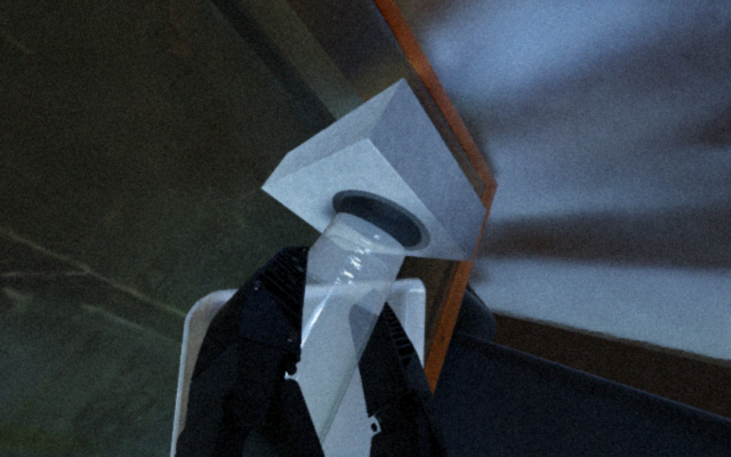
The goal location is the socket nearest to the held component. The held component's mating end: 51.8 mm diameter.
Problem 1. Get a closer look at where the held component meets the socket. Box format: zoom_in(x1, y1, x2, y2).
zoom_in(210, 157, 510, 457)
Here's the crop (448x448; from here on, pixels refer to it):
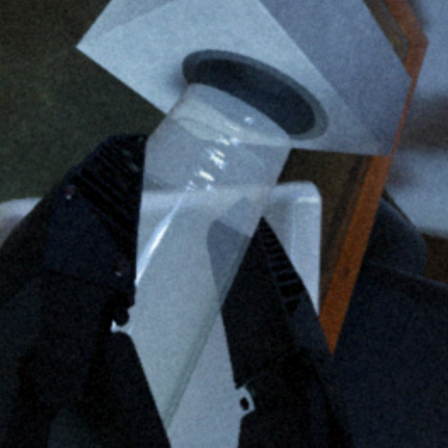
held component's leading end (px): [240, 114]
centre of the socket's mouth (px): [251, 100]
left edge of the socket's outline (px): [192, 72]
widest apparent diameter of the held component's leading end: 120 px
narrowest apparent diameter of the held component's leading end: 26 px
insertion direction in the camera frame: [0.42, -0.83, 0.37]
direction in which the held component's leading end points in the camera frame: [0.50, -0.84, 0.22]
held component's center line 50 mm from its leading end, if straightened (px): [184, 230]

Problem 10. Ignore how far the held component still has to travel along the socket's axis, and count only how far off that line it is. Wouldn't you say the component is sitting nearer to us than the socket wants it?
No

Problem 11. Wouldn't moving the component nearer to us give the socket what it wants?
Yes

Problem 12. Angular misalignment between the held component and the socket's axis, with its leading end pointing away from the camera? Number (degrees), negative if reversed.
-8.7

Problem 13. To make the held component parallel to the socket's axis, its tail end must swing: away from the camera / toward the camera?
toward

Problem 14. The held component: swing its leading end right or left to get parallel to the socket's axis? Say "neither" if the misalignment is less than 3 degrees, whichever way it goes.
left
